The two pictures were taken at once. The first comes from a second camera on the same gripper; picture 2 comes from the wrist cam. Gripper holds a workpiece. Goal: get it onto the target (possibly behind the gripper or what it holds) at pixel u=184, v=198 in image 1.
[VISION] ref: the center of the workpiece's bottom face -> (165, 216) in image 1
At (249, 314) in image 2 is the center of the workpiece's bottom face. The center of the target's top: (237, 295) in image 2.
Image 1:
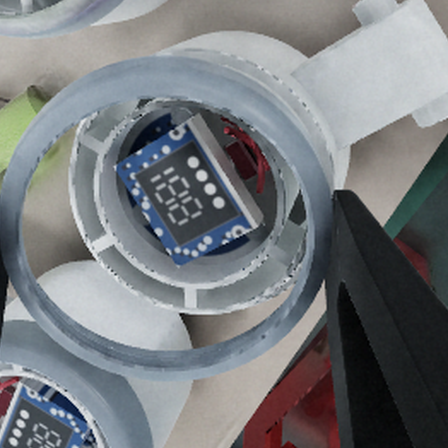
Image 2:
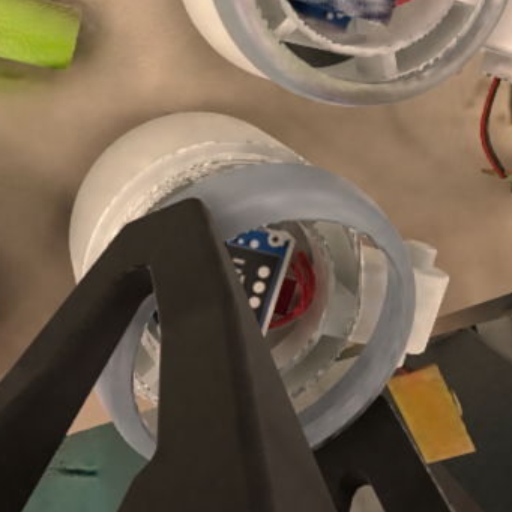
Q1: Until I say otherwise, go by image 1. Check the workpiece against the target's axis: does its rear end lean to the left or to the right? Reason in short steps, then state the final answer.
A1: Leading end at (165, 216)
10 mm back along its center line: (163, 238)
If it were straight, that would be at (146, 235)
The difference has a component of 15.6 px to the right
At about 5.55 px/mm, that's 15.6 / 5.55 = 2.8 mm
Its rear end leans asin(2.8 / 10) = 16° that way, so its leading end points to the left
Answer: right
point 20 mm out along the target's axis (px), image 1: (150, 234)
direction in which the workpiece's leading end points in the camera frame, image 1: [0.06, -0.28, 0.96]
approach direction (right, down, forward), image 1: [0.34, -0.24, 0.91]
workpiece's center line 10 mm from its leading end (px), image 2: (272, 346)
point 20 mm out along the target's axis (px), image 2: (264, 334)
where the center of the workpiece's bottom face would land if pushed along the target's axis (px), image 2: (235, 294)
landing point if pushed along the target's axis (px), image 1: (182, 198)

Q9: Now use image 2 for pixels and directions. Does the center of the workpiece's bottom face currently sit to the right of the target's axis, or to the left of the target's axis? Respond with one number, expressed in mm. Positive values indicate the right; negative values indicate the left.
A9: -0.3
